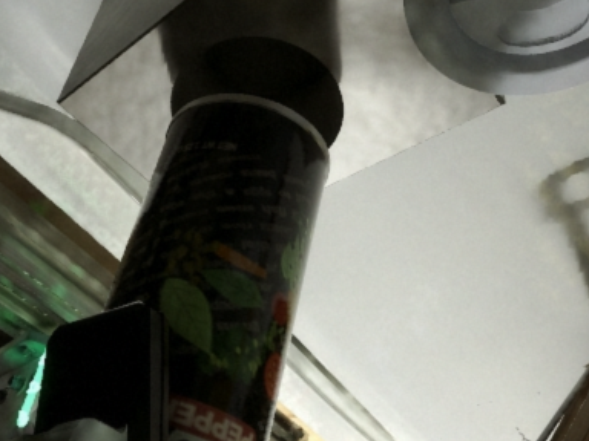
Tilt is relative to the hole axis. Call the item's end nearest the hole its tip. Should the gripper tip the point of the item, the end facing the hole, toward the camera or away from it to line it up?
Away from it

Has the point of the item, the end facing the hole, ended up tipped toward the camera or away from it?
Toward the camera

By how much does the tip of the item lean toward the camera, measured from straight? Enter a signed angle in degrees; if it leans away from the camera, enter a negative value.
9°

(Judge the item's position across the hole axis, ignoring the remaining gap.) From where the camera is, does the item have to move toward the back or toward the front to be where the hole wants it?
front

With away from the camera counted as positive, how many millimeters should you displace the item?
-2.5 mm

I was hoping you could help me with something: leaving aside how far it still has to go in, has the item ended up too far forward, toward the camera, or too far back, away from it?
back

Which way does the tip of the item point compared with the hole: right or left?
Right

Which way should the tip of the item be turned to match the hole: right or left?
Left

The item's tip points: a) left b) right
b
